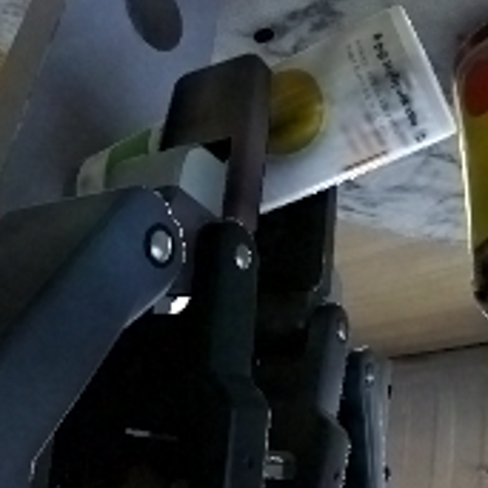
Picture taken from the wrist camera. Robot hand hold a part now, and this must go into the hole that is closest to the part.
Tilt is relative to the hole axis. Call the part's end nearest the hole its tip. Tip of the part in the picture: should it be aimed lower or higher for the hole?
higher
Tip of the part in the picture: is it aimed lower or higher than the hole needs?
lower
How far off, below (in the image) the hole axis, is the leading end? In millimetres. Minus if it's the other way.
0
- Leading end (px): (116, 207)
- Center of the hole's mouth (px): (104, 210)
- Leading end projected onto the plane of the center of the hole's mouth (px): (100, 210)
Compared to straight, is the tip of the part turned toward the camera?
Yes
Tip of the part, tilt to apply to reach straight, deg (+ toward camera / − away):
-7.2°
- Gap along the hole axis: 6 mm
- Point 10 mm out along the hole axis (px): (132, 205)
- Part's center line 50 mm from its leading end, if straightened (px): (292, 168)
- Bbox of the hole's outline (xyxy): [61, 155, 142, 266]
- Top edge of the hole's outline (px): (93, 155)
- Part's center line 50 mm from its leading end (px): (292, 129)
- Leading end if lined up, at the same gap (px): (120, 207)
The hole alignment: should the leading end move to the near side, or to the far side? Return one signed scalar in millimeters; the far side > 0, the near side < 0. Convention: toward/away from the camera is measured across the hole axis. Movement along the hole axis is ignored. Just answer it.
+2
